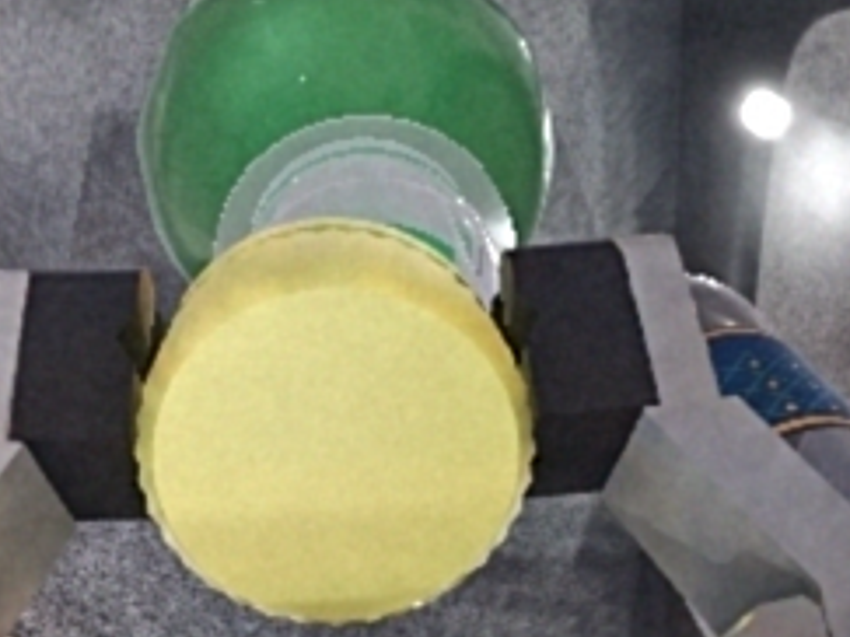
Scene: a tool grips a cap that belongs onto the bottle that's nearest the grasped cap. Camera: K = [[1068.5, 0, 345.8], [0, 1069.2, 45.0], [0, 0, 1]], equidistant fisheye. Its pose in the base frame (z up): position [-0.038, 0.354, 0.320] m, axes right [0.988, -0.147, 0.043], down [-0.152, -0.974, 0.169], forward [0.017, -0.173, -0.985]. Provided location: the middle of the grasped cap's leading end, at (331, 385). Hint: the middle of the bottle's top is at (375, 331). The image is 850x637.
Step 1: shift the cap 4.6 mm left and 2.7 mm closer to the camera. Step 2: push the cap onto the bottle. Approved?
No. That move goes the wrong way. Tilt the cap's back end 10° farther from the camera, pivoting on its leading end. Shift the cap 4.6 mm right and 2.7 mm closer to the camera. Then guide it straight on.
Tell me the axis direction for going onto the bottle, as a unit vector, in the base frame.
[0.00, 0.00, -1.00]
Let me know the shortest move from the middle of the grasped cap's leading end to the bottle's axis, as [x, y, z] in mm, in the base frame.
[4.8, 2.5, 0.0]
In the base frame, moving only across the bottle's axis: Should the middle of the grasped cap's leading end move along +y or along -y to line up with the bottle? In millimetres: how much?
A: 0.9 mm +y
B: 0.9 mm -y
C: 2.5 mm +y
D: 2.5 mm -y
C
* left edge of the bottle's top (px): (239, 345)
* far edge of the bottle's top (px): (387, 446)
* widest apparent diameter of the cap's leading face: 340 px
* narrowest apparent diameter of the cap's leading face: 317 px
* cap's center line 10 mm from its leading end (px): (333, 422)
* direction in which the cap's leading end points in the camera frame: [-0.03, 0.00, 1.00]
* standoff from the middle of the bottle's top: 4.7 mm
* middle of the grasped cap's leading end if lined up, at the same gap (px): (379, 353)
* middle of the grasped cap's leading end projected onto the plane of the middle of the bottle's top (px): (329, 362)
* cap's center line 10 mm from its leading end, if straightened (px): (334, 441)
